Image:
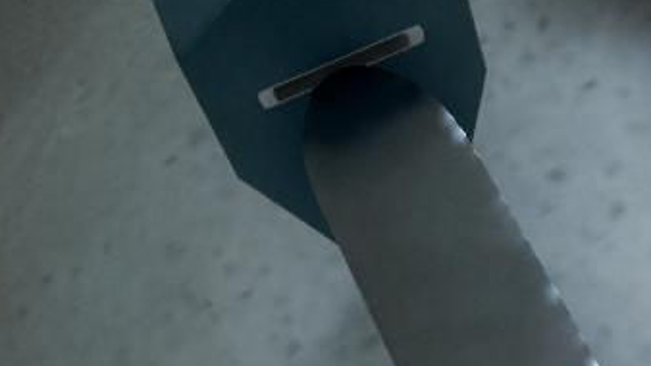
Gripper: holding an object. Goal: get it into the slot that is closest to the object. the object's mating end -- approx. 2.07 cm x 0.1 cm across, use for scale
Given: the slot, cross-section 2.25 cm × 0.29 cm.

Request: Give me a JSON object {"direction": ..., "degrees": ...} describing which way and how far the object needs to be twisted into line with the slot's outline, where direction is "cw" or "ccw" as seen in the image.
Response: {"direction": "ccw", "degrees": 7}
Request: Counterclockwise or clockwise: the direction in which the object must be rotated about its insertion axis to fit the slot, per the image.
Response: counterclockwise
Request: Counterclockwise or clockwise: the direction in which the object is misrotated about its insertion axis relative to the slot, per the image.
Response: clockwise
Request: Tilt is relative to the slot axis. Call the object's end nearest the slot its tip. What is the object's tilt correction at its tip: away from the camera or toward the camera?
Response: The tip needs 4° away from the camera.
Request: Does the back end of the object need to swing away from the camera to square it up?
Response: No
